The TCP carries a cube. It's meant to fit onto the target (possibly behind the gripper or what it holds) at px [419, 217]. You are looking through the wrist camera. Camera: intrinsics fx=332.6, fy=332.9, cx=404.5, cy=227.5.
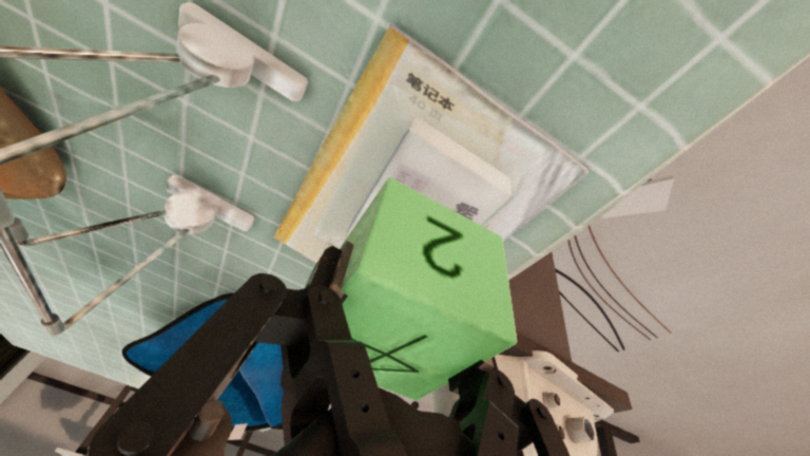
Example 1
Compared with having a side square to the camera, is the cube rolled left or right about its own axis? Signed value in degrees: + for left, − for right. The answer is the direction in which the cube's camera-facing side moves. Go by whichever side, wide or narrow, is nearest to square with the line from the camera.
-24.8
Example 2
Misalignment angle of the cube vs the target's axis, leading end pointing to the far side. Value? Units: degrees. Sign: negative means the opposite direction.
5.0
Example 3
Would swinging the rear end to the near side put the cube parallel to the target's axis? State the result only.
no
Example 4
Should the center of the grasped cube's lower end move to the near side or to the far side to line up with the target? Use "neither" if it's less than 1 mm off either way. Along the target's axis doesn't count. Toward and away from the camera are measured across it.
far side
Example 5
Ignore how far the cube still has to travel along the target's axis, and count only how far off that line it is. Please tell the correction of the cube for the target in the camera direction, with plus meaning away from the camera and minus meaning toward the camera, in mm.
+11.8 mm
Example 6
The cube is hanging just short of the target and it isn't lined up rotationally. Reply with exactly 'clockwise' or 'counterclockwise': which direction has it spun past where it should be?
clockwise
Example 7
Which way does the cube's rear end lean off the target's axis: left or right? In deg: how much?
right, 2.0 degrees
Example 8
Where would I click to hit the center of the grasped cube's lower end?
[411, 248]
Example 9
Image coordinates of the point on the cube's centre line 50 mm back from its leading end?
[398, 322]
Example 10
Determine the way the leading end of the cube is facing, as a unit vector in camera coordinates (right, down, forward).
[0.13, -0.63, 0.77]
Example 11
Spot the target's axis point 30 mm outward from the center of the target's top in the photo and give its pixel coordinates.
[411, 249]
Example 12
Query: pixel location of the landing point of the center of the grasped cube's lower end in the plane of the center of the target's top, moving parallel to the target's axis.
[421, 203]
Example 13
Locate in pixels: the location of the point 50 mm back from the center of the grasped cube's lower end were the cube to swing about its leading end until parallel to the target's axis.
[393, 326]
